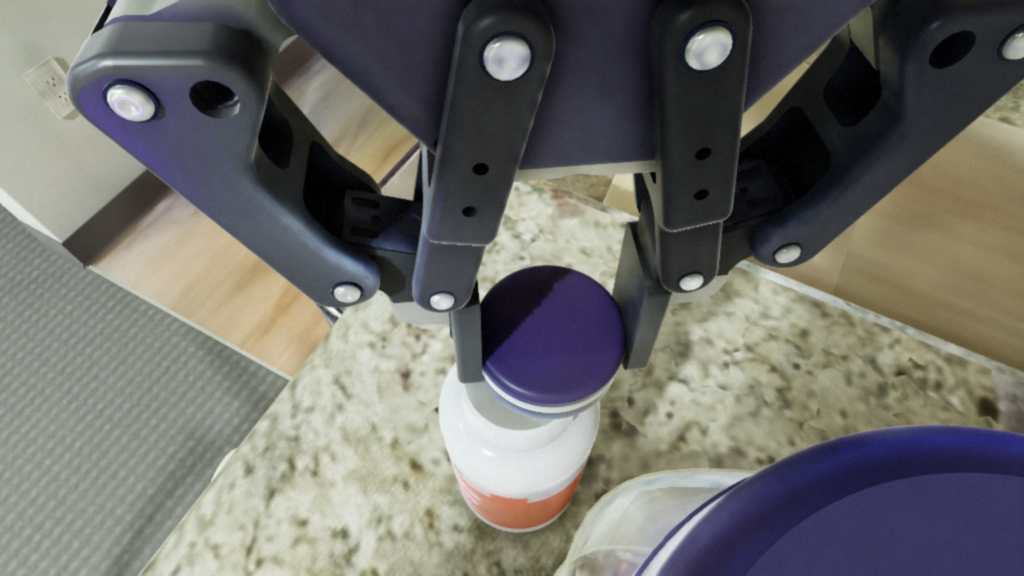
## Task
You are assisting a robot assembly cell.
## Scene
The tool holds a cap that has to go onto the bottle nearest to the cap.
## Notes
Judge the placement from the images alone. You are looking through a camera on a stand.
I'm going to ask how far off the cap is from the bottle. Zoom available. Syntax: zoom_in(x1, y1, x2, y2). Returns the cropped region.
zoom_in(460, 250, 770, 560)
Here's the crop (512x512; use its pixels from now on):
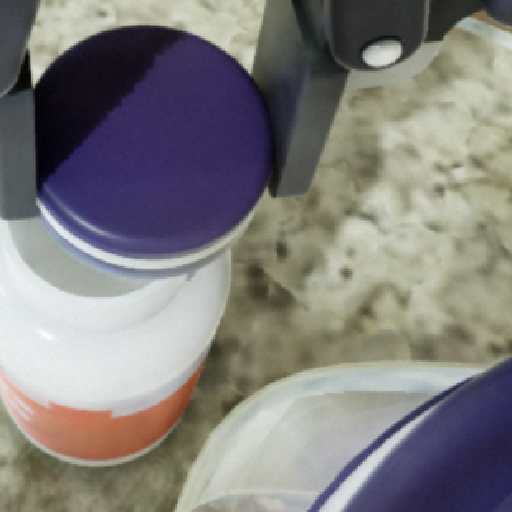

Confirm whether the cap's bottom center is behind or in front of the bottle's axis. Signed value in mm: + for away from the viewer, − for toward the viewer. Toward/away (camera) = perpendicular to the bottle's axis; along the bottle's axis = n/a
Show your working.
Bottom at (143, 166), bottle at (98, 208)
Gap along the axis ≈ 3.3 mm
Pushed straight on, it lands at (142, 174)
Its miss has a component of 36.3 px away from the viewer
Scale that way ≈ 5.4 px/mm
Offset = 36.3 / 5.4 = 6.7 mm
Answer: 6.7

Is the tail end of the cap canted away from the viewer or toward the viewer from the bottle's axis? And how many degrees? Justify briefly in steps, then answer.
If it were straight, the cap would be seen about 25° from end-on
It's seen about 25° from end-on
Its tail end leans 25 - 25 = 0°
Answer: 0°

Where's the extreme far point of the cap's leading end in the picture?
(148, 65)

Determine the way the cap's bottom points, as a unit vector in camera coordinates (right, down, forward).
[-0.02, 0.51, 0.86]

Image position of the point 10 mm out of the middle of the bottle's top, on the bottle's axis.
(99, 183)

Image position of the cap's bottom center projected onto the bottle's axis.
(98, 200)
